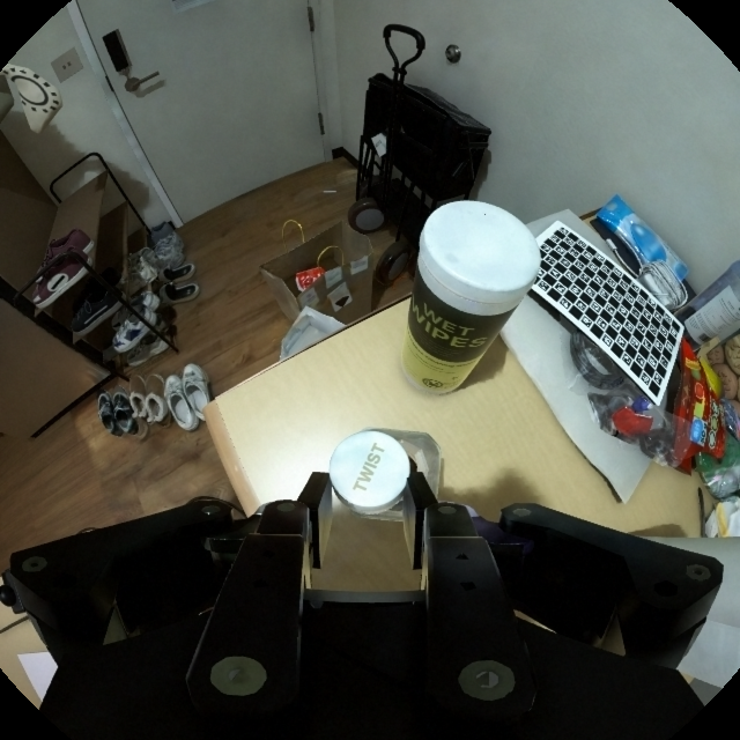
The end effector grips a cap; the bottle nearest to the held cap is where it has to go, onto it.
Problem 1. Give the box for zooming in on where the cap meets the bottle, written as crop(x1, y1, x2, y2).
crop(260, 370, 480, 590)
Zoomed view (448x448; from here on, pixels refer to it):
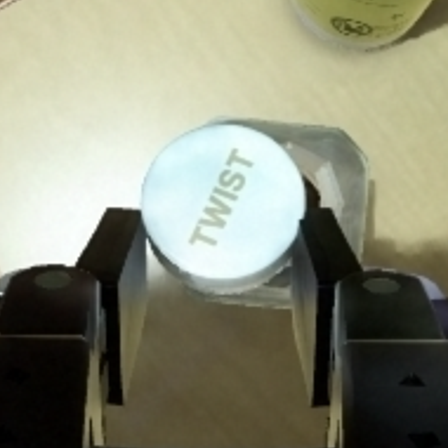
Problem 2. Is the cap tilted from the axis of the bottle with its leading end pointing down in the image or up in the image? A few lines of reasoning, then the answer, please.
Leading end at [223, 220]
20 mm back along its center line: [221, 202]
If it were straight, that would be at [223, 216]
The difference has a component of 13.9 px up in the image
At about 5.48 px/mm, that's 13.9 / 5.48 = 2.5 mm
Its tail end leans asin(2.5 / 20) = 7° that way, so its leading end points down in the image
So: down
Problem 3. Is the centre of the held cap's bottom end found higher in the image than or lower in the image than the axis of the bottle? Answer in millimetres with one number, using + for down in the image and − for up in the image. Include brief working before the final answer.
Leading end at [223, 220], bottle at [284, 199]
Gap along the axis ≈ 10.2 mm
Pushed straight on, it lands at [224, 222]
Its miss has a component of 22.2 px down in the image
Scale that way ≈ 4.39 px/mm
Offset = 22.2 / 4.39 = 5.1 mm
So: 5.1
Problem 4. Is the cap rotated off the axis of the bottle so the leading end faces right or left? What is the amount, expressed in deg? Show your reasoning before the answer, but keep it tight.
Leading end at [223, 220]
20 mm back along its center line: [221, 202]
If it were straight, that would be at [223, 216]
The difference has a component of 1.7 px left
At about 5.58 px/mm, that's 1.7 / 5.58 = 0.3 mm
Its tail end leans asin(0.3 / 20) = 1° that way, so its leading end points right
So: 1 deg right
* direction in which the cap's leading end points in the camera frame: [0.02, 0.48, 0.88]
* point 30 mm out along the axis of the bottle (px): [298, 187]
